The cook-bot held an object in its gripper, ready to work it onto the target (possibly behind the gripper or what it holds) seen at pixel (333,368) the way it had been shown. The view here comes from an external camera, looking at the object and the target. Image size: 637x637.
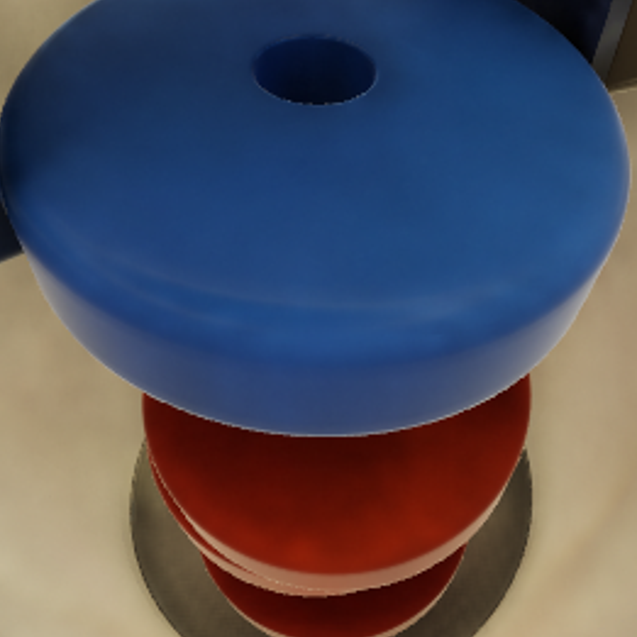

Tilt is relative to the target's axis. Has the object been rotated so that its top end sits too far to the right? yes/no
yes

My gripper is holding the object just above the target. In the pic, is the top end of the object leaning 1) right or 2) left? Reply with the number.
1

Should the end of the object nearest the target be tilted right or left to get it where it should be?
right
